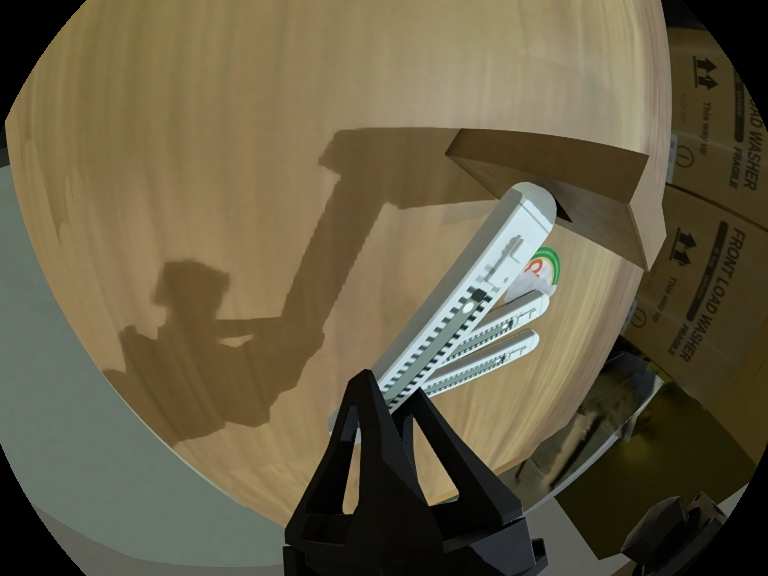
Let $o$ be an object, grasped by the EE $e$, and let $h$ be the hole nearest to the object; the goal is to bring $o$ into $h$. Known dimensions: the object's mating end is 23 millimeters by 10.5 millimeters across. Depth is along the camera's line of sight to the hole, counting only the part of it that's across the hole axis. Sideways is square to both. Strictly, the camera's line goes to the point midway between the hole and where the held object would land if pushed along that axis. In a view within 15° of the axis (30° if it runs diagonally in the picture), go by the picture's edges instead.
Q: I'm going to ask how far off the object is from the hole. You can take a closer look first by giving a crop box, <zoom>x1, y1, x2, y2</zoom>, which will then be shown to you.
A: <zoom>350, 80, 650, 380</zoom>
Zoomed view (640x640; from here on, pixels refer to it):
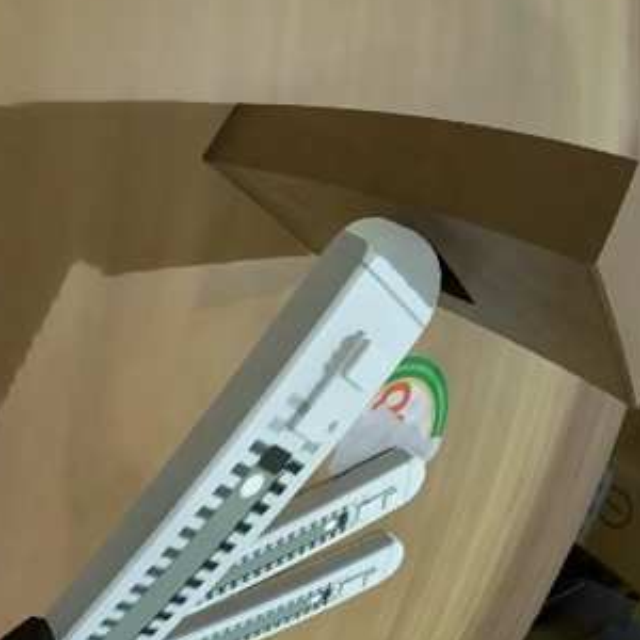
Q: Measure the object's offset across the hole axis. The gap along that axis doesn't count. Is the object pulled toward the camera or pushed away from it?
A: pulled
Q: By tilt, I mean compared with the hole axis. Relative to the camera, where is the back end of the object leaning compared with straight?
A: Away from the camera
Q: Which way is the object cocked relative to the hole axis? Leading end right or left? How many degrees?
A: right, 5°
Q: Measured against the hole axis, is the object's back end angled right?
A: no
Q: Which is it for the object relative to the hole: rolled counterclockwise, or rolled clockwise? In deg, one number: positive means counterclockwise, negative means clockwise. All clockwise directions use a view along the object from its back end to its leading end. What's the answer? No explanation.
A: 1
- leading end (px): (414, 235)
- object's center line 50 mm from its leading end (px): (241, 464)
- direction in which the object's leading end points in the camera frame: [0.54, -0.76, -0.36]
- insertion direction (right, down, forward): [0.51, -0.82, -0.28]
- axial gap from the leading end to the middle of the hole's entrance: 2 mm
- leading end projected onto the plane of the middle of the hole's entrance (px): (420, 224)
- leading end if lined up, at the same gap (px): (424, 274)
